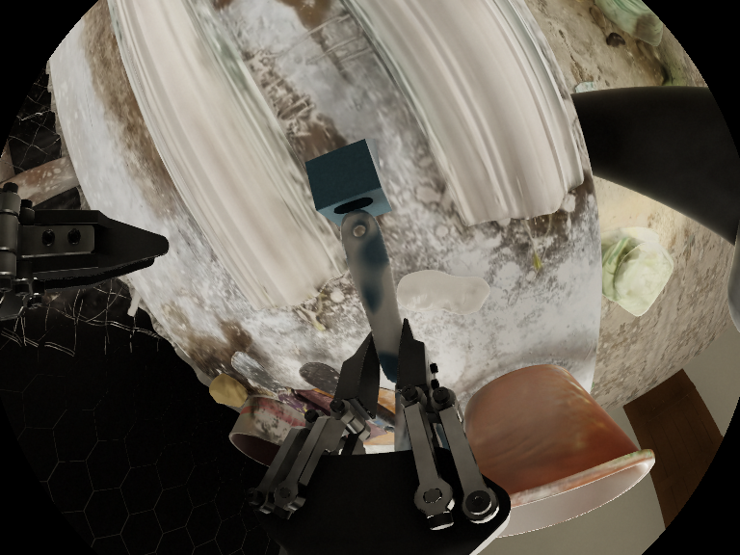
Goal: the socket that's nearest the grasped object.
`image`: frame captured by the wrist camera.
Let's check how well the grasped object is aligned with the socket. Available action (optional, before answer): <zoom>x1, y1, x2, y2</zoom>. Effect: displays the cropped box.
<zoom>210, 180, 440, 410</zoom>
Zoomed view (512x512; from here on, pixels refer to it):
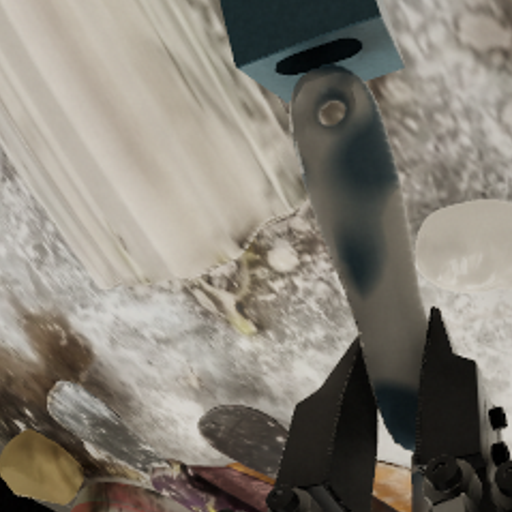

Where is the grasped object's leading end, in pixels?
[320, 69]

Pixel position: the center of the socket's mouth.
[318, 57]

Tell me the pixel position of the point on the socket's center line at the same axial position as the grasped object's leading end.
[321, 66]

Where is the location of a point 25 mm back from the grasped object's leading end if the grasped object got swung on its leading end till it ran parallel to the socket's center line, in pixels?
[343, 151]

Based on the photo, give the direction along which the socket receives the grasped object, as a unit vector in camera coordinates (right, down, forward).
[-0.27, -0.96, 0.09]

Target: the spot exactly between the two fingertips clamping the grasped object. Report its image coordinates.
[404, 321]

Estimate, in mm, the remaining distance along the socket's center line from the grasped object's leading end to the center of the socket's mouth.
3.0 mm

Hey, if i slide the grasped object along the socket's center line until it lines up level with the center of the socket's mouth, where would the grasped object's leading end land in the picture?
[317, 60]

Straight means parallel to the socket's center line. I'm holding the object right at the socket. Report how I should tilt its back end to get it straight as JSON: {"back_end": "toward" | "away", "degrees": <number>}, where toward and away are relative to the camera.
{"back_end": "away", "degrees": 5}

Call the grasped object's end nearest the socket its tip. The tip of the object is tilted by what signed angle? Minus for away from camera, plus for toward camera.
-5°

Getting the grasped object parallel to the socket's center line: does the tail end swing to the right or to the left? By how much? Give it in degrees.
1° left

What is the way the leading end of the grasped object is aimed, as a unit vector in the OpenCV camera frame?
[-0.28, -0.94, 0.18]
